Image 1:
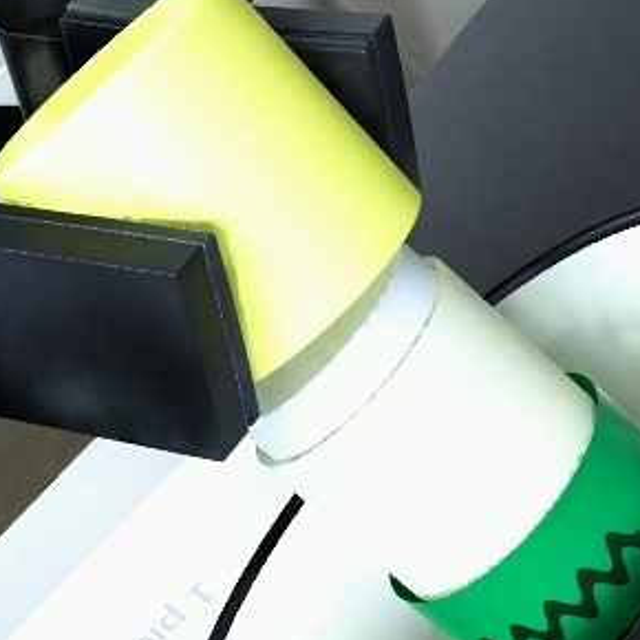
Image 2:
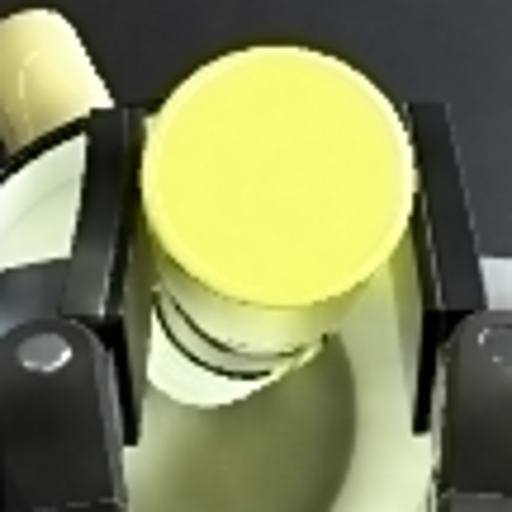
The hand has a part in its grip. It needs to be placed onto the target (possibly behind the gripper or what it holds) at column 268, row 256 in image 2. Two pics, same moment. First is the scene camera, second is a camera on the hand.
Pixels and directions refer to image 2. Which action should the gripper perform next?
Swing the part's back end 5° right and 3° down in the image, pivoting on its leading end. Shift the part 2.6 mm down in the image. Then slide it straight on.
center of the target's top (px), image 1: [311, 328]
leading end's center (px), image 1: [303, 295]
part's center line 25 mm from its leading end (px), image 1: [130, 107]
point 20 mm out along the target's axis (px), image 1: [161, 197]
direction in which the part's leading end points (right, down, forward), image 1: [0.66, 0.72, 0.22]
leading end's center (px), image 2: [268, 233]
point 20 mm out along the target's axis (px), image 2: [290, 230]
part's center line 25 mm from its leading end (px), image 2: [276, 183]
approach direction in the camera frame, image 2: [-0.13, 0.18, 0.97]
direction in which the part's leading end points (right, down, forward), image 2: [-0.04, 0.23, 0.97]
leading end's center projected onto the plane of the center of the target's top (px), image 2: [265, 237]
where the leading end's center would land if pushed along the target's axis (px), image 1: [328, 316]
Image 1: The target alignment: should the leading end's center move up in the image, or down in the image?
down
